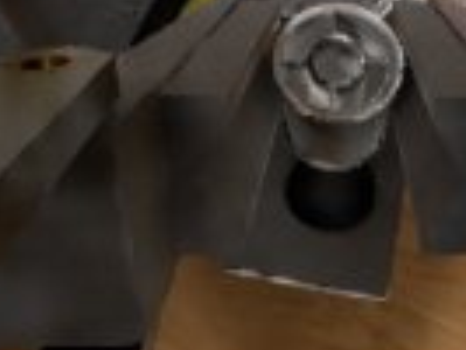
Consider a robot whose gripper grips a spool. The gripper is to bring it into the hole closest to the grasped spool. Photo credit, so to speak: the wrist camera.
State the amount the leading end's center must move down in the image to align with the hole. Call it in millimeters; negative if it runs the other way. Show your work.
Leading end at [335, 120], hole at [331, 181]
Gap along the axis ≈ 14.8 mm
Pushed straight in, it lands at [335, 138]
Its miss has a component of 43.1 px up in the image
Scale that way ≈ 3.64 px/mm
Offset = 43.1 / 3.64 = 11.8 mm
=> 11.8
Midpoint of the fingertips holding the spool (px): [336, 51]
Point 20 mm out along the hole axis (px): [331, 162]
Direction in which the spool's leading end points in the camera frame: [-0.05, 0.33, 0.94]
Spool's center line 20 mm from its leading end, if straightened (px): [336, 89]
